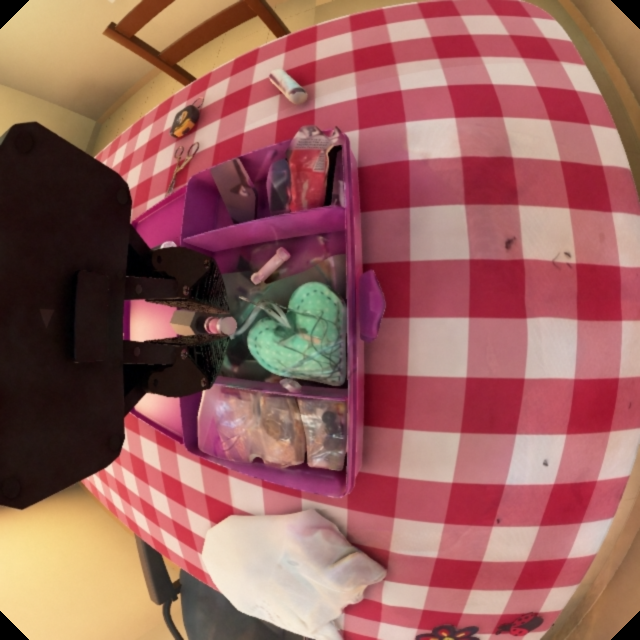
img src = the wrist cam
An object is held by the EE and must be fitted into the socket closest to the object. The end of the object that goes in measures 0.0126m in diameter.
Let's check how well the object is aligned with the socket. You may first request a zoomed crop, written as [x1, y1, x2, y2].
[160, 270, 260, 370]
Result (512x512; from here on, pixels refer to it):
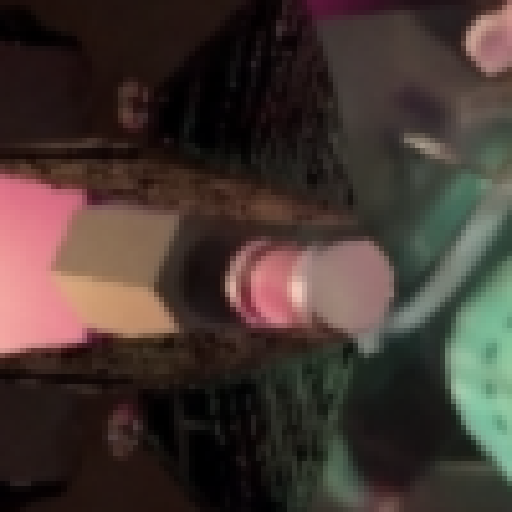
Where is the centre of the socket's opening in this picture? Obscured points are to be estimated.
(220, 278)
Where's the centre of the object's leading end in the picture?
(266, 282)
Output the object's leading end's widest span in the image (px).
87 px
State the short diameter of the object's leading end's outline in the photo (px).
81 px
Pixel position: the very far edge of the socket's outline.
(258, 283)
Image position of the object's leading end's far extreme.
(307, 287)
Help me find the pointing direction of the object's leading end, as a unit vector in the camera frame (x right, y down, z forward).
[-0.59, -0.04, 0.81]
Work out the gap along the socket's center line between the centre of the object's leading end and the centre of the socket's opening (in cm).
1.71 cm
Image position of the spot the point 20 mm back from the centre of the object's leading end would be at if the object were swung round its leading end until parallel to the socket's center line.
(342, 292)
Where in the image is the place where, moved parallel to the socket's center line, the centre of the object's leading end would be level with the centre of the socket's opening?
(210, 274)
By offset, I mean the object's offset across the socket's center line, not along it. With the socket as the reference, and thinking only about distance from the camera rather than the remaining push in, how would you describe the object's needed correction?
Further from the camera
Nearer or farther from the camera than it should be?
nearer
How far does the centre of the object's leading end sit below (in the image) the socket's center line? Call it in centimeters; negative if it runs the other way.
-0.04
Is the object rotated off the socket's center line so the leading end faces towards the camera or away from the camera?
Away
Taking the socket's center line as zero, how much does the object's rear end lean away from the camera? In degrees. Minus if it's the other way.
-16
